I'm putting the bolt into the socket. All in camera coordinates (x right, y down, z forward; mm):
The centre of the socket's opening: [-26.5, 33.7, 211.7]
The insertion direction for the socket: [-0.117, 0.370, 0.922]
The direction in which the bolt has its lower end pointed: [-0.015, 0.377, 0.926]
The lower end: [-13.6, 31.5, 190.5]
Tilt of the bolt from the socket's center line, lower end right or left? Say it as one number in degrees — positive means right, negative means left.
5.9
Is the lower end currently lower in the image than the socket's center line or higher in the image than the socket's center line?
lower
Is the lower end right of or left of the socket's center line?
right
